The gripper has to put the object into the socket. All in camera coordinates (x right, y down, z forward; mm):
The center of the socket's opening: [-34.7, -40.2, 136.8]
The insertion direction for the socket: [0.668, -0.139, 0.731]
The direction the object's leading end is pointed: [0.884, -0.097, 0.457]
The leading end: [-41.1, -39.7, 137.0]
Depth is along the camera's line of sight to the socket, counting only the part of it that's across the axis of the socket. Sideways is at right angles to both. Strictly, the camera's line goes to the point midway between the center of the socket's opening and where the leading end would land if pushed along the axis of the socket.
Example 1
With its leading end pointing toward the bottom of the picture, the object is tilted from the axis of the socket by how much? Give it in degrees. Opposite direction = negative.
-3
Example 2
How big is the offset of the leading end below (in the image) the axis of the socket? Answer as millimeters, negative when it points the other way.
1.1
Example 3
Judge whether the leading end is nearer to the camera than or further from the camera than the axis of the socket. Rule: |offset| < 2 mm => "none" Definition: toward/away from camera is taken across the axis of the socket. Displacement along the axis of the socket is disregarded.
Further
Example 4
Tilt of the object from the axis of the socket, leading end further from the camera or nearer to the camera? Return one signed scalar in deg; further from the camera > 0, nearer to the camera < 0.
-20
